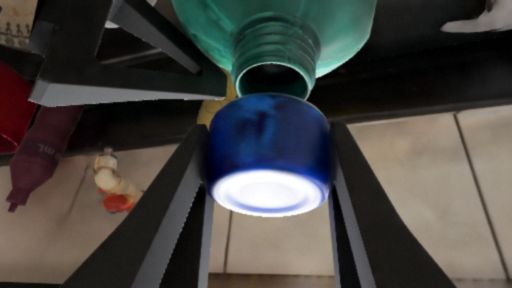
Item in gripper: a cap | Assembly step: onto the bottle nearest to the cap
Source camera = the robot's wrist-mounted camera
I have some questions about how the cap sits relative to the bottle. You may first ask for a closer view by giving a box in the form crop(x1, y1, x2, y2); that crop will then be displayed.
crop(160, 0, 430, 270)
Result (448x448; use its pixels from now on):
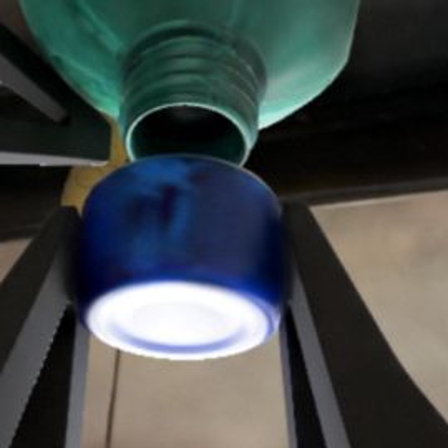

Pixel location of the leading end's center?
(181, 219)

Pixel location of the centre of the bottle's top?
(186, 148)

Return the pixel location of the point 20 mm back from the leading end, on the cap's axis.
(177, 324)

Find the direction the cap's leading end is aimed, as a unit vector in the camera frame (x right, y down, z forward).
[0.05, -0.83, 0.55]

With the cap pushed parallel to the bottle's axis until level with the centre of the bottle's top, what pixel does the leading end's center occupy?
(187, 123)

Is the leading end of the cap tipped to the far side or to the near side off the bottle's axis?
Far side

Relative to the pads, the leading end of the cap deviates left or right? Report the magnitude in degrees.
0°

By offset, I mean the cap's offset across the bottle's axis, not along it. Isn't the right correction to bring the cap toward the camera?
No

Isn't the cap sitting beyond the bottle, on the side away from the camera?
No

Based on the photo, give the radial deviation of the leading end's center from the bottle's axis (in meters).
0.007 m
